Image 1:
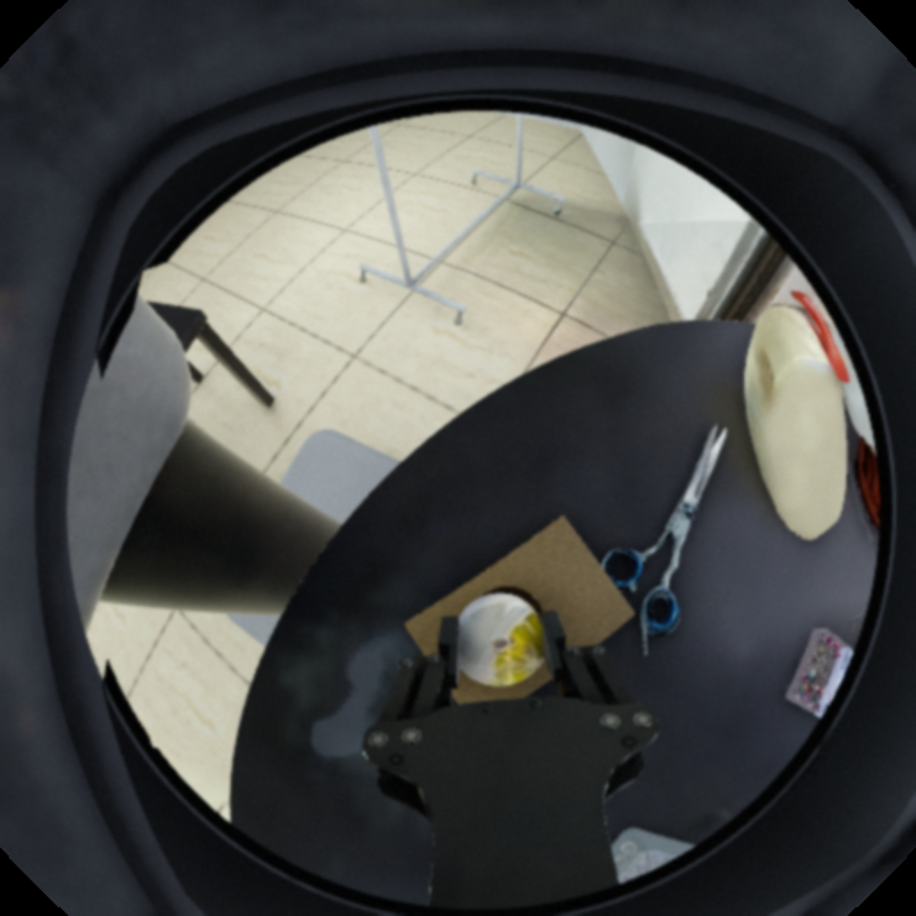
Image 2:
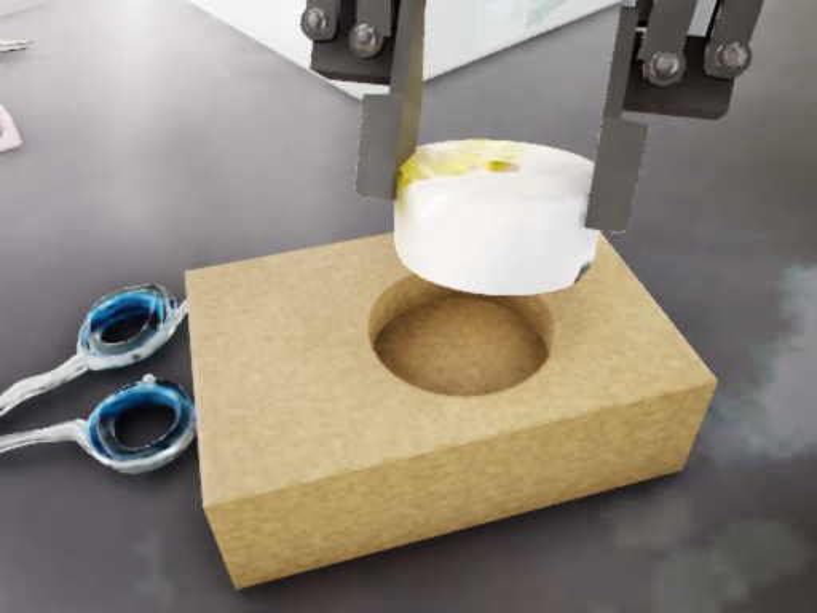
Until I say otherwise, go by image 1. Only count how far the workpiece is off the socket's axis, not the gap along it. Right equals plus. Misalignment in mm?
-5 mm

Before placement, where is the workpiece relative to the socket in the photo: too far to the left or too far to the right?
It's too far to the left.

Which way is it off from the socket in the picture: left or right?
Left

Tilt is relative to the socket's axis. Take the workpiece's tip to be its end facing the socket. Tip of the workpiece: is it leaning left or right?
Left.

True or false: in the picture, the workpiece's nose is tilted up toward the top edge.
True

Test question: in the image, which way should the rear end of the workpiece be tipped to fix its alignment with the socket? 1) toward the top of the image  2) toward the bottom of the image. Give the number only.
1

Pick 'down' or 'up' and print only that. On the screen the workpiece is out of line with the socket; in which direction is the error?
down

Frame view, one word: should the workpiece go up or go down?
up

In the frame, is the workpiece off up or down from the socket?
down
